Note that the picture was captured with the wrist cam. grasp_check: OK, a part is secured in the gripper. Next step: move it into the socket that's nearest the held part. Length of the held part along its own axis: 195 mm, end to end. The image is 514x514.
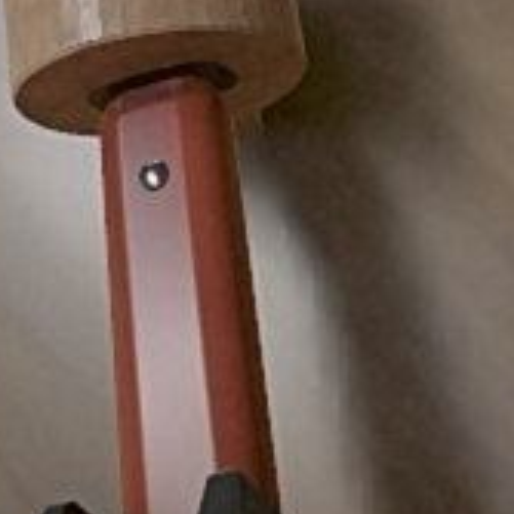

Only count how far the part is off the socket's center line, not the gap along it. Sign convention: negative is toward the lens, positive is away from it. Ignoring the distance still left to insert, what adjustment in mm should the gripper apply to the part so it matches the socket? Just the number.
2
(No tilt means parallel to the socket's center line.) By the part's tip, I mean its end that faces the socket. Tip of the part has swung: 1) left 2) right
2
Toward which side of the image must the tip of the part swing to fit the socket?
Left
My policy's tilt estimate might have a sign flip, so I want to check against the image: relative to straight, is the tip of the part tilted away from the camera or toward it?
The tip is tilted away from the camera.
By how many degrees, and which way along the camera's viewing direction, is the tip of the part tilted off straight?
6° away from the camera
